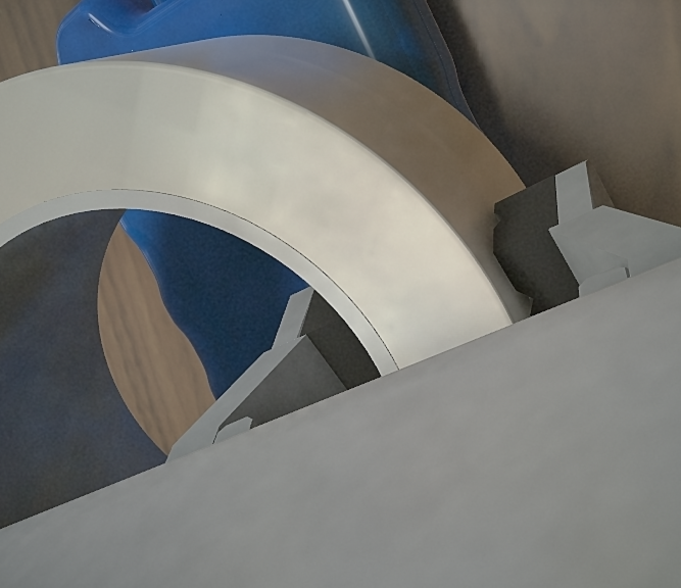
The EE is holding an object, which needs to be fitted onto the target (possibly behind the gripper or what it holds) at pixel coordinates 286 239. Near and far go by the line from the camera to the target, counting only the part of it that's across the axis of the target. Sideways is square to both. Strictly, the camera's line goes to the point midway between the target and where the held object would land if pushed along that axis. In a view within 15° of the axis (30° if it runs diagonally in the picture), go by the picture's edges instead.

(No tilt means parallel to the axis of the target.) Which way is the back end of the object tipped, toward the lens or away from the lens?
Toward the lens
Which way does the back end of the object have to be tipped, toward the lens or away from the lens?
Away from the lens
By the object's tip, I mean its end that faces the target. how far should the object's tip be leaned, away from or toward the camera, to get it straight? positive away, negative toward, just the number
-9°
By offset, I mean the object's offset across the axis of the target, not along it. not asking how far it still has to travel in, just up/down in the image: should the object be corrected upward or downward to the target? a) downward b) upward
b
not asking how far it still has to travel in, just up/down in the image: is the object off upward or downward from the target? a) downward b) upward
a
